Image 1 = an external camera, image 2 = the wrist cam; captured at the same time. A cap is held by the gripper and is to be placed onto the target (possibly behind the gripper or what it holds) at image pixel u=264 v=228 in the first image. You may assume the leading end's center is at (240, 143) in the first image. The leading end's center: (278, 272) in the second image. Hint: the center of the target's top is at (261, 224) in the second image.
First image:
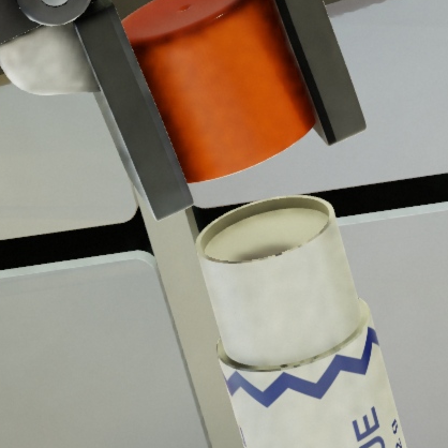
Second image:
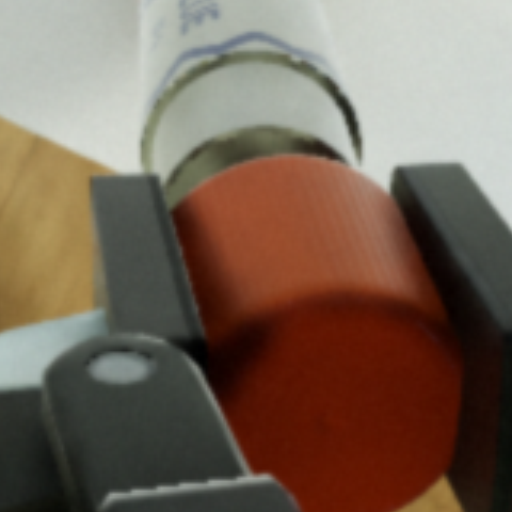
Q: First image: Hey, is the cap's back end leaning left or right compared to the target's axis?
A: Left
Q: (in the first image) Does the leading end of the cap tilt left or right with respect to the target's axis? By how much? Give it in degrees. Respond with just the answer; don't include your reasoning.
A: Right, 7°
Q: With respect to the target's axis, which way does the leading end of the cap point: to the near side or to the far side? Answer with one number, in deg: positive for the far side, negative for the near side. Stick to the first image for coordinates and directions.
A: -4
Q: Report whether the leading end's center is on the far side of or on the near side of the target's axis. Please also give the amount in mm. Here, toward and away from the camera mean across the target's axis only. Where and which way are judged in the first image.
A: Near side, 3.0 mm
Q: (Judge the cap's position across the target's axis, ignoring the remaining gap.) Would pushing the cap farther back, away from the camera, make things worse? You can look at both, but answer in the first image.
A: No
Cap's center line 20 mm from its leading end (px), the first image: (194, 32)
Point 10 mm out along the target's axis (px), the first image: (249, 174)
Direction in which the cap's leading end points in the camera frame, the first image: [0.34, 0.88, 0.32]
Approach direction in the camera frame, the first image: [0.22, 0.90, 0.38]
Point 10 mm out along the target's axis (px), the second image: (268, 266)
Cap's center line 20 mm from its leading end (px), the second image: (318, 393)
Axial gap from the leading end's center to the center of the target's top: 17.0 mm
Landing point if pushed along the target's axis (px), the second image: (266, 200)
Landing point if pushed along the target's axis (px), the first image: (266, 235)
